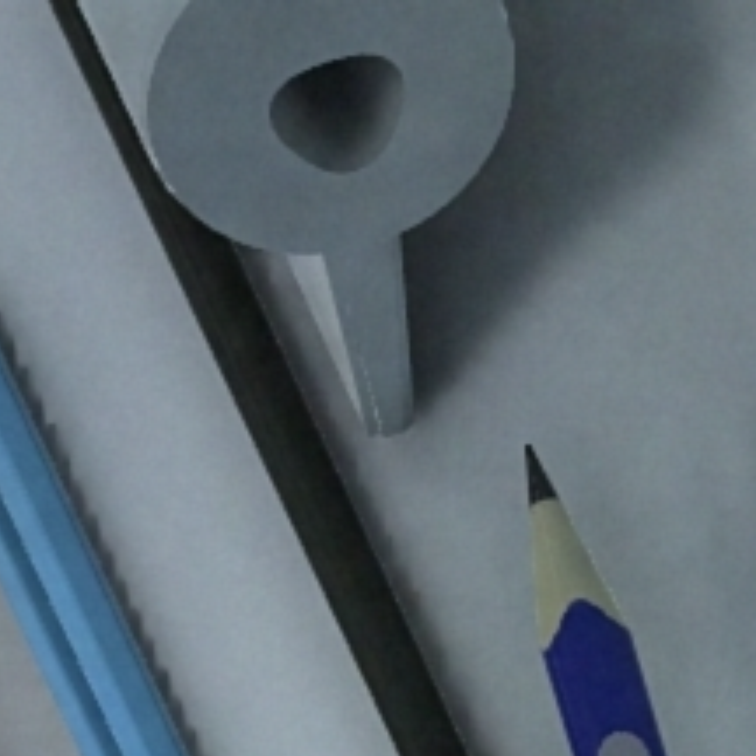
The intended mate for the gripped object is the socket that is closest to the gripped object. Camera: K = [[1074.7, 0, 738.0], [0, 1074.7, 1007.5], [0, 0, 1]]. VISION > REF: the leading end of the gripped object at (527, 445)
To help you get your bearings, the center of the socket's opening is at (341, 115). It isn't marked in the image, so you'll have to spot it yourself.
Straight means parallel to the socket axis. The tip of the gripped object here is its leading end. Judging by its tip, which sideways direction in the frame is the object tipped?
Right
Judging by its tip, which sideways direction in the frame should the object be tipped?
Left
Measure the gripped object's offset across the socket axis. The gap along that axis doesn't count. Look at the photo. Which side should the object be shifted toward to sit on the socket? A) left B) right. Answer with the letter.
A
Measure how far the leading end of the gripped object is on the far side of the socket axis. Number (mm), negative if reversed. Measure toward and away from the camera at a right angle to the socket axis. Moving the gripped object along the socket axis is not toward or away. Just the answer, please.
8.2
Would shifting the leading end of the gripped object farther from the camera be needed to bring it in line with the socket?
No
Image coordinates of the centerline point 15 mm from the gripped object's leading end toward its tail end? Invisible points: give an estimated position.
(583, 634)
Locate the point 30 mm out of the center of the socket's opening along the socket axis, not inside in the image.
(524, 523)
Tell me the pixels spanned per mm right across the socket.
14.4
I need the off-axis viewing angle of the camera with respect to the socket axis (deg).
52
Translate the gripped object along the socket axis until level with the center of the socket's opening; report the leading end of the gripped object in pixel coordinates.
(410, 180)
